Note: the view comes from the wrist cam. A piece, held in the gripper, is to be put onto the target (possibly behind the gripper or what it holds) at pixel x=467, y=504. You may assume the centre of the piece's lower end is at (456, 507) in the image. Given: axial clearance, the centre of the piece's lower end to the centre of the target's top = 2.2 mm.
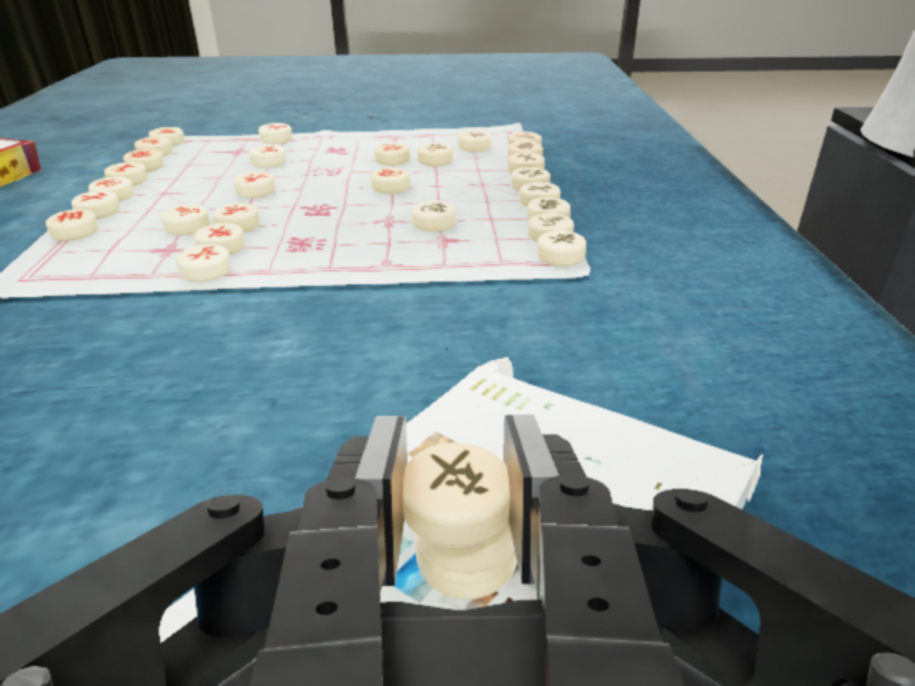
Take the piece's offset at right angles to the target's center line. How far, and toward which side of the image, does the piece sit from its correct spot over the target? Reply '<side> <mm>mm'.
left 2.6mm
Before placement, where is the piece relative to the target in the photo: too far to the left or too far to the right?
It's too far to the left.
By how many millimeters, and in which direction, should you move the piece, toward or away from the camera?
2.9 mm away from the camera
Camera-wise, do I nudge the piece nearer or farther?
farther
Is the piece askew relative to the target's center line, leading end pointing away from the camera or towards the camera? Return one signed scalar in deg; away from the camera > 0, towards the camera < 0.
-1
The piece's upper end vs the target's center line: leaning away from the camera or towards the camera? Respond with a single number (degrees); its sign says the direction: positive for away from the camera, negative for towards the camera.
1
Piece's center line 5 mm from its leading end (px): (456, 491)
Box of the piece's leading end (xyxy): [401, 470, 510, 550]
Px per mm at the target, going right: 4.2
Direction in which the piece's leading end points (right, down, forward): [0.00, 0.85, 0.53]
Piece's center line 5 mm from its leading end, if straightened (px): (456, 492)
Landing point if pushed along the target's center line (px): (456, 514)
